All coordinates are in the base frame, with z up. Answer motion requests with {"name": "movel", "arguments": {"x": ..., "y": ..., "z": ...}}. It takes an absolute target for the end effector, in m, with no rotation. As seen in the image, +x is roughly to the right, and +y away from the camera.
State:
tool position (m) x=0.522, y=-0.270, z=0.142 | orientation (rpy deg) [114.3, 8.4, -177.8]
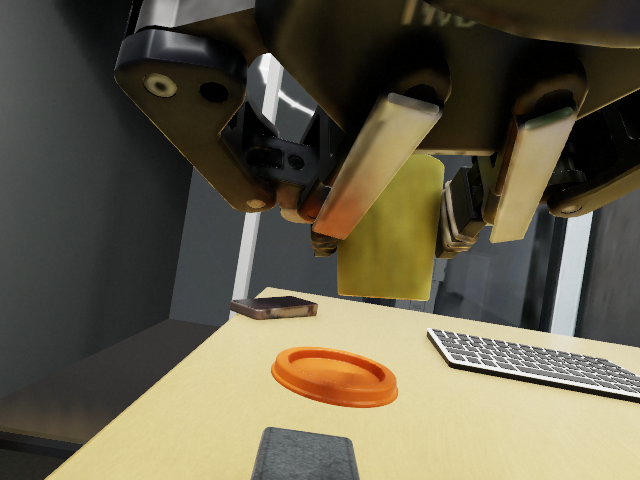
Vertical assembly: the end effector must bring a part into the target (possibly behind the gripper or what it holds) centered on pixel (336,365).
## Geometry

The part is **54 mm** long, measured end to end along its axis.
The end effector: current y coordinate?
-0.270
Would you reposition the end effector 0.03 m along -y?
{"name": "movel", "arguments": {"x": 0.522, "y": -0.300, "z": 0.142}}
